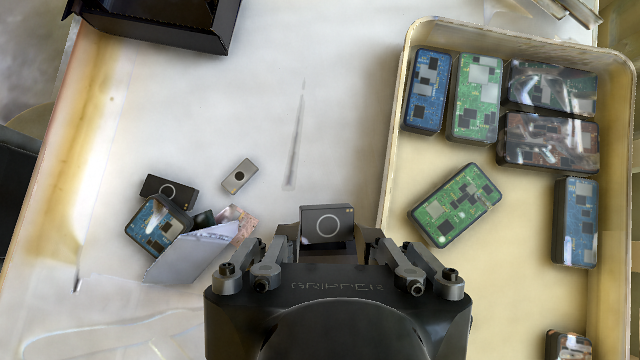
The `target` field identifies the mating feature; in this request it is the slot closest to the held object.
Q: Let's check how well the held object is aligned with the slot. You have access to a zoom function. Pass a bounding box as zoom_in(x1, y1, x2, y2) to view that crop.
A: zoom_in(260, 150, 400, 290)
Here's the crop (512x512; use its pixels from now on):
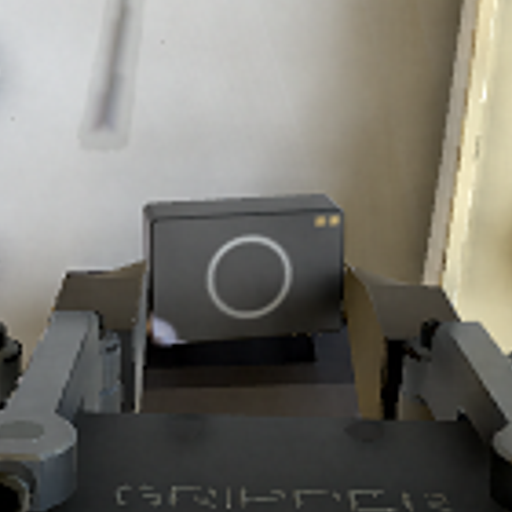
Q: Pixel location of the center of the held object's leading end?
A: (242, 329)
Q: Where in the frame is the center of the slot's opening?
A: (217, 352)
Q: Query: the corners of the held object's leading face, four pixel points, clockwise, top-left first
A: (143, 325), (327, 312), (343, 332), (151, 347)
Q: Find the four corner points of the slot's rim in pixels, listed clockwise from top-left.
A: (121, 341), (312, 335), (317, 363), (117, 369)
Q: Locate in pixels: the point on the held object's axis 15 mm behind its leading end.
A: (243, 252)
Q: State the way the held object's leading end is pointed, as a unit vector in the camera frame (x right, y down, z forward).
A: [0.00, 0.98, 0.20]
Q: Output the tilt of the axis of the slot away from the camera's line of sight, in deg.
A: 63
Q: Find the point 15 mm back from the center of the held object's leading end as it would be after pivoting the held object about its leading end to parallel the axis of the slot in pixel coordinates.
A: (241, 254)
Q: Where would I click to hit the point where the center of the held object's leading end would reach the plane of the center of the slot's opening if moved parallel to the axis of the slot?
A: (243, 352)
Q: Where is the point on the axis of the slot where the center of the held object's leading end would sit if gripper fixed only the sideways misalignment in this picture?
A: (216, 328)
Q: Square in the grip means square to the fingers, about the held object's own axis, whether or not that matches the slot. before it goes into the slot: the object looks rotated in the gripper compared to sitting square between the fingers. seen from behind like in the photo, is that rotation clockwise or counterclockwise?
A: counterclockwise
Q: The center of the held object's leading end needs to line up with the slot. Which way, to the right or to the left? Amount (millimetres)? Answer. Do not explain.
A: 4.9 mm left
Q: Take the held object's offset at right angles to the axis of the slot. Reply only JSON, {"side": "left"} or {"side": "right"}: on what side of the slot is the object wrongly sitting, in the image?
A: {"side": "right"}
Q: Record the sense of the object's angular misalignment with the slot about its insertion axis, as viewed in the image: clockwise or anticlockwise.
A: anticlockwise
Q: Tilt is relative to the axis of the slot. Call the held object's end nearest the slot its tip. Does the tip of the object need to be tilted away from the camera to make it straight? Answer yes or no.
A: yes
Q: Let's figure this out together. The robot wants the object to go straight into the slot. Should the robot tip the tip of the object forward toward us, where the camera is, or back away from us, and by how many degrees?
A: Back away from us, 4 degrees.
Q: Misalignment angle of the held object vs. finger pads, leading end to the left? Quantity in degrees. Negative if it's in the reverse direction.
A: -2
